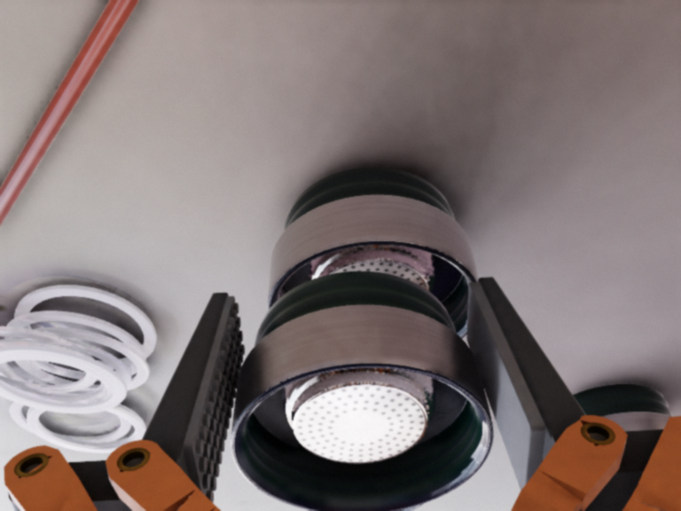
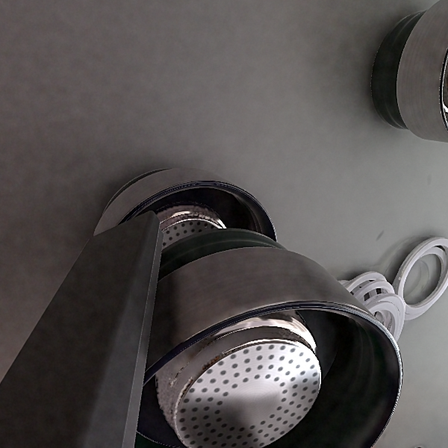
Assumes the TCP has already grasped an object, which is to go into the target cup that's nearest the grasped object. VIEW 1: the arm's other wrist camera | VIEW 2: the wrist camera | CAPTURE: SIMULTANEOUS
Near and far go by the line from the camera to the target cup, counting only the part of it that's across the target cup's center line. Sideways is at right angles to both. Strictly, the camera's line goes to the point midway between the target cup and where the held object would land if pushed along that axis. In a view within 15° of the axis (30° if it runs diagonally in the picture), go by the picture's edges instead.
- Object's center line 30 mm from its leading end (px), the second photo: (251, 402)
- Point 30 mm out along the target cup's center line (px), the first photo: (380, 398)
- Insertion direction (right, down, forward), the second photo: [-0.36, -0.26, 0.90]
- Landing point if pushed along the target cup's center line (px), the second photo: (200, 289)
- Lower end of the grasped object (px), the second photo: (214, 310)
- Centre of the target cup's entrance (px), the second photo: (195, 275)
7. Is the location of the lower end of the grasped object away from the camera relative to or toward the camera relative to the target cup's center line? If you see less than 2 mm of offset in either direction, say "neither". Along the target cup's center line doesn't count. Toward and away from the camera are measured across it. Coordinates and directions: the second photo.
Away
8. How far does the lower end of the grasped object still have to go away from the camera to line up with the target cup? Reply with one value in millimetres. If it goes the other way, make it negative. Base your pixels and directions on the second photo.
-6.4
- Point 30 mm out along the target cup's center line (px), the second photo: (238, 337)
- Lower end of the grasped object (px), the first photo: (355, 343)
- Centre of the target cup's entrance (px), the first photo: (374, 313)
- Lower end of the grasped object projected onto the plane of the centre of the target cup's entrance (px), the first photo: (354, 312)
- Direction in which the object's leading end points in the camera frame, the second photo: [-0.22, -0.32, 0.92]
